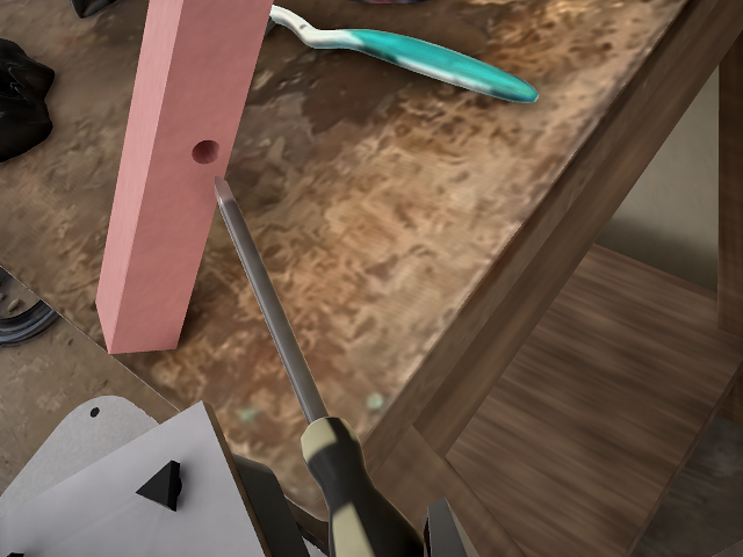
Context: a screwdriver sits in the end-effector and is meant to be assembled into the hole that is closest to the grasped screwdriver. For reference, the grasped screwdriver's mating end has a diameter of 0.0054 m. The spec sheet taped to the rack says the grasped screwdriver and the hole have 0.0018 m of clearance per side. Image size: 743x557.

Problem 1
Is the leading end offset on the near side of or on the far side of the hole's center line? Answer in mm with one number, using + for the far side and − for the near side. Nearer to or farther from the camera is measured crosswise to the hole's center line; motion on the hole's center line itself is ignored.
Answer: +3.2

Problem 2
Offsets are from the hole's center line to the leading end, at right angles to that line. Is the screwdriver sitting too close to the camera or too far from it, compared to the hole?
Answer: Too far

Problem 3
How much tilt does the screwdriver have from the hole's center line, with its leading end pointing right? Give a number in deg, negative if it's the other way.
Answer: +1

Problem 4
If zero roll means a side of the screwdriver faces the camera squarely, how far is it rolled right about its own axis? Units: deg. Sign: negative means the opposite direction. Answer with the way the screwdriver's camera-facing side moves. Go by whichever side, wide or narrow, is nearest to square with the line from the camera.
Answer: +17

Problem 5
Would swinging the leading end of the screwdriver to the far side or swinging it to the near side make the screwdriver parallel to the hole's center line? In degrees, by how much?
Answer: far side, 1 degree
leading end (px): [216, 177]
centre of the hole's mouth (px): [206, 152]
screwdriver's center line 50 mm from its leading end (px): [266, 296]
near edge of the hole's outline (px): [201, 141]
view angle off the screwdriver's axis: 42 degrees
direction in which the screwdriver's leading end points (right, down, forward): [-0.38, -0.71, 0.60]

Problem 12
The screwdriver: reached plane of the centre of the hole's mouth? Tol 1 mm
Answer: no
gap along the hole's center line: 8.5 mm
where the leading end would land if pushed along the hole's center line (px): [208, 160]
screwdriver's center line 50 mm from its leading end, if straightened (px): [268, 293]
